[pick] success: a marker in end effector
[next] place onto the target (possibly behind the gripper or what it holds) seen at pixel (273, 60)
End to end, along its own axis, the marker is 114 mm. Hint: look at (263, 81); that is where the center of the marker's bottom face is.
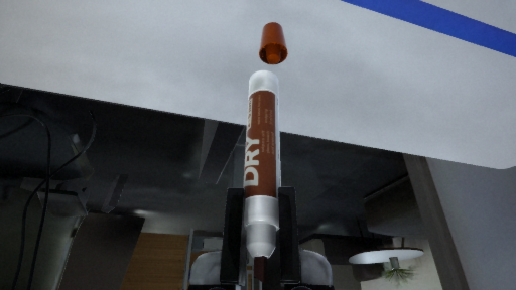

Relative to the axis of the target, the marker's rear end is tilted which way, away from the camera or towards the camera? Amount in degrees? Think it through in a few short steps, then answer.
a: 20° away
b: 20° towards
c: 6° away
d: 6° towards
Leading end at (263, 81)
50 mm back along its center line: (262, 147)
If it were straight, that would be at (264, 153)
The difference has a component of 5.2 px towards the camera
At about 0.93 px/mm, that's 5.2 / 0.93 = 5.6 mm
Its rear end leans asin(5.6 / 50) = 6° that way, so its leading end points away from the camera
Final answer: d
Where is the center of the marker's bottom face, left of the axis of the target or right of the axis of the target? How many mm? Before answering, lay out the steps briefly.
Leading end at (263, 81), target at (273, 60)
Gap along the axis ≈ 20.3 mm
Pushed straight on, it lands at (263, 57)
Its miss has a component of 10.1 px left
Scale that way ≈ 1.54 px/mm
Offset = 10.1 / 1.54 = 6.6 mm
Final answer: Left, 6.6 mm
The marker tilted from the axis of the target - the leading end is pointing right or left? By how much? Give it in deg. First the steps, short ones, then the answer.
Leading end at (263, 81)
50 mm back along its center line: (262, 147)
If it were straight, that would be at (264, 153)
The difference has a component of 1.9 px left
At about 1.93 px/mm, that's 1.9 / 1.93 = 1.0 mm
Its rear end leans asin(1.0 / 50) = 1° that way, so its leading end points right
Final answer: Right, 1°
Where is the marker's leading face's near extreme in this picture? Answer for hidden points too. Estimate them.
(263, 69)
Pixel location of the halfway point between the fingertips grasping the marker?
(261, 194)
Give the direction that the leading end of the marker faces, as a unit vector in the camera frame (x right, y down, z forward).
[0.02, -0.81, 0.59]
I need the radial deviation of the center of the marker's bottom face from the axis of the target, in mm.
7.1 mm
